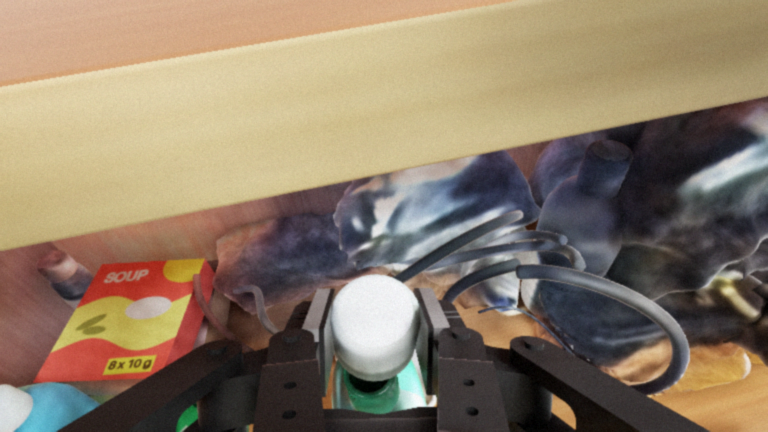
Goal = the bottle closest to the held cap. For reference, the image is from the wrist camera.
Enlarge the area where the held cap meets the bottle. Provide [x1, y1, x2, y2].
[310, 290, 450, 430]
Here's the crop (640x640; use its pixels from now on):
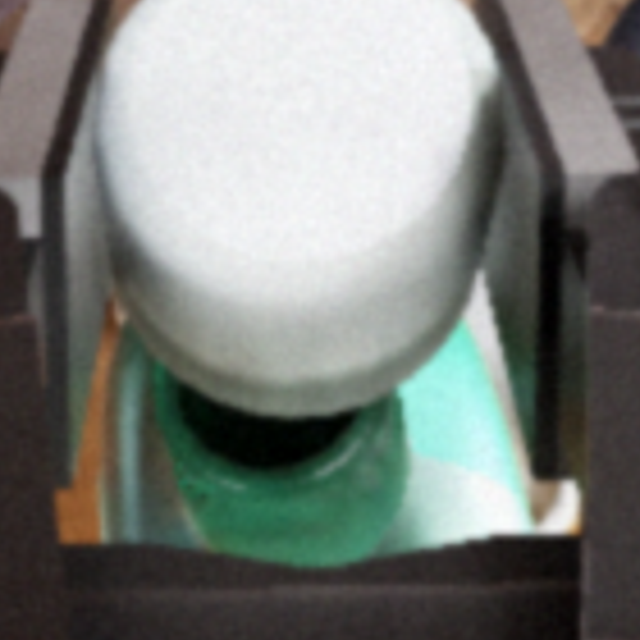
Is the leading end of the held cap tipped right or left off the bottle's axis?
Left
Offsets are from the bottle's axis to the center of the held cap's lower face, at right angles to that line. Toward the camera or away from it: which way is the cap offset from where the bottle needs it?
Away
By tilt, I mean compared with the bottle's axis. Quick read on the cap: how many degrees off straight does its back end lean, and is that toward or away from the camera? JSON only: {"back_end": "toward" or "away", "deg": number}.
{"back_end": "toward", "deg": 7}
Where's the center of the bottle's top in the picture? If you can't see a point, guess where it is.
(271, 368)
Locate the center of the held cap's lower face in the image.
(296, 224)
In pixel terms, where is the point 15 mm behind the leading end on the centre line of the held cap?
(298, 146)
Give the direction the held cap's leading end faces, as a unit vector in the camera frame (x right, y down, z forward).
[-0.03, 0.63, 0.77]
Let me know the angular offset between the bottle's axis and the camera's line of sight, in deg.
25°
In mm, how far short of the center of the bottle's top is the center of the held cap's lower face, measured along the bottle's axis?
22.9 mm
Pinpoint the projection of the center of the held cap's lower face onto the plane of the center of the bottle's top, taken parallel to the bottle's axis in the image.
(320, 346)
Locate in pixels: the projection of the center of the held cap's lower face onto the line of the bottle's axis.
(241, 248)
